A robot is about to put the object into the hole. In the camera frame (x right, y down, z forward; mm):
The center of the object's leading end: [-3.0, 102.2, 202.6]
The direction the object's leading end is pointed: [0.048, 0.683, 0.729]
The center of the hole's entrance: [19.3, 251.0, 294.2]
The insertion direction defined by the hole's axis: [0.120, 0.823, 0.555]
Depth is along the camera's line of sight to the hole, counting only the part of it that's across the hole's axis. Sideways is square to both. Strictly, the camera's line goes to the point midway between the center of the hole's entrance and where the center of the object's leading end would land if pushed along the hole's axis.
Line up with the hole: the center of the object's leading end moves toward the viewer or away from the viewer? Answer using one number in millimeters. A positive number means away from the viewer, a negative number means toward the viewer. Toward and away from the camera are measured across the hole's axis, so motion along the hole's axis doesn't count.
-7
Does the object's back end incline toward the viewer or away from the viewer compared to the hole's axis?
toward
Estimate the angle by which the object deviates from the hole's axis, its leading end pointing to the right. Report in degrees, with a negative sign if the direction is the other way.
-1
